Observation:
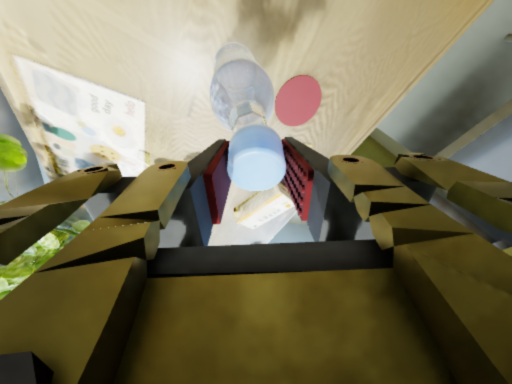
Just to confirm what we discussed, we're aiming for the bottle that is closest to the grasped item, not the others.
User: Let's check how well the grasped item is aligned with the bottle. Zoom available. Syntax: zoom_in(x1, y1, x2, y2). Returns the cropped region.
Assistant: zoom_in(220, 80, 320, 180)
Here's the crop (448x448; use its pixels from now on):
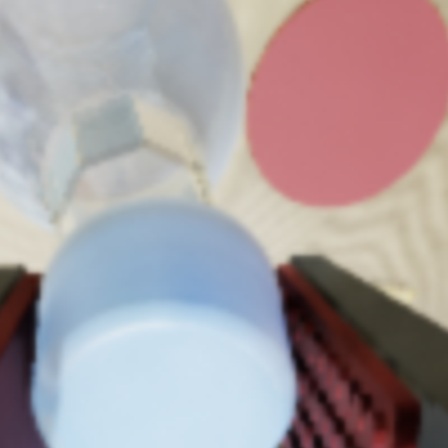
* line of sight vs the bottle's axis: 27°
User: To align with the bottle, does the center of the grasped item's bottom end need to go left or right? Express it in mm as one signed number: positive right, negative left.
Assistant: 0
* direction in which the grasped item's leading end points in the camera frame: [-0.04, -0.77, 0.63]
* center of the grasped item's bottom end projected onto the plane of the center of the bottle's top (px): [139, 226]
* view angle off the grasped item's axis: 36°
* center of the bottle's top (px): [137, 226]
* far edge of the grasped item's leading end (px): [181, 389]
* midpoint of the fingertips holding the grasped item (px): [160, 347]
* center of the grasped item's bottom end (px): [159, 304]
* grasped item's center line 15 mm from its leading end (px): [163, 377]
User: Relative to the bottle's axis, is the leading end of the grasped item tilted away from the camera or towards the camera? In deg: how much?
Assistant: 3° towards
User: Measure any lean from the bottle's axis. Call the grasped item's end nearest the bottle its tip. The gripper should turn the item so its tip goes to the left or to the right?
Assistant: So the tip goes to the left.
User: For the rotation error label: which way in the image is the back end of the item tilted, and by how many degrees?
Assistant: Left, 7°
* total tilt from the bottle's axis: 7°
